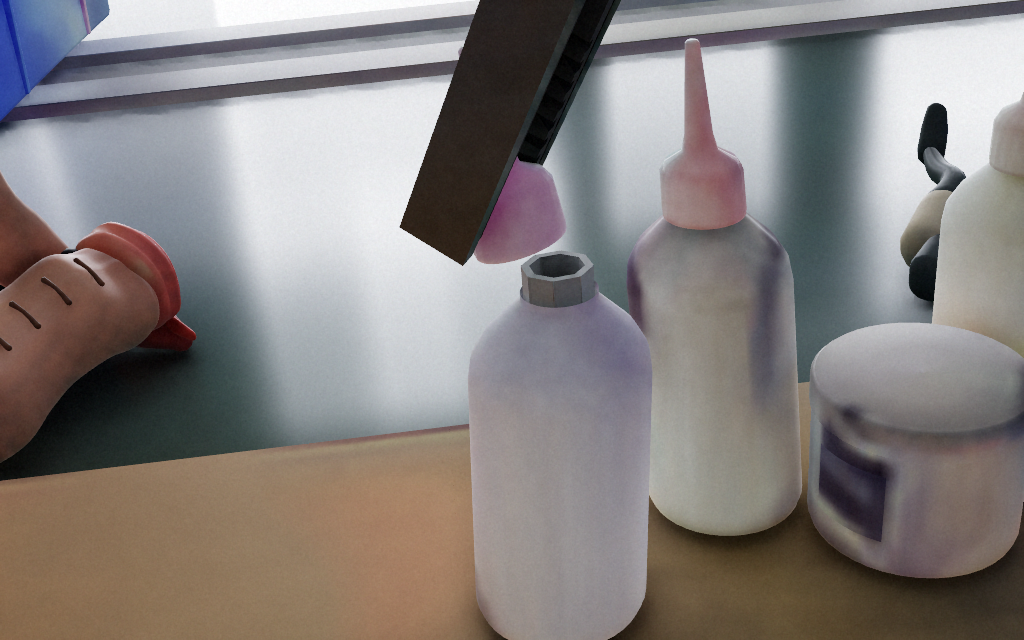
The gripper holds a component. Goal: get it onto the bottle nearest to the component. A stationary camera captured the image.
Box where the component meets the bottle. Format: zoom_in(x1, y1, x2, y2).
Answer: zoom_in(320, 20, 660, 360)
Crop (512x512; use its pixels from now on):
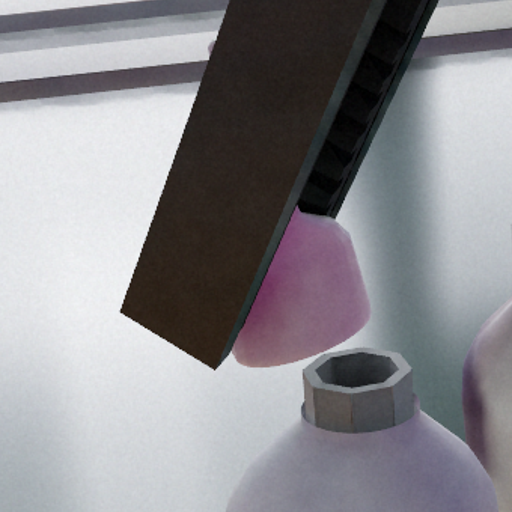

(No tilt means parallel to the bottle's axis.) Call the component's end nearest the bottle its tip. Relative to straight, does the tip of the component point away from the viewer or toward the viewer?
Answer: toward

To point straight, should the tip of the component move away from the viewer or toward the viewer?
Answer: away

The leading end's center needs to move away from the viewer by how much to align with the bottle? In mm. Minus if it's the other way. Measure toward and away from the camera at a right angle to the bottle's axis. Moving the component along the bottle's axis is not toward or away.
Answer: 1.5

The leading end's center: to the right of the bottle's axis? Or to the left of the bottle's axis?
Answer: Left

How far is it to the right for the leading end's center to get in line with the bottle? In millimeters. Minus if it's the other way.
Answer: 5.8
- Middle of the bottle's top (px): (356, 369)
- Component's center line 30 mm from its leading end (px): (228, 84)
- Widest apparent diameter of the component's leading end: 144 px
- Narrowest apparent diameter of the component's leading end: 39 px
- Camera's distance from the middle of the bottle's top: 20.6 cm
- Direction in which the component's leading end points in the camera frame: [0.28, 0.90, 0.33]
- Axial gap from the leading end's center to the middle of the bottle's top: 4.9 mm
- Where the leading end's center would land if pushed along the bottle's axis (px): (307, 378)
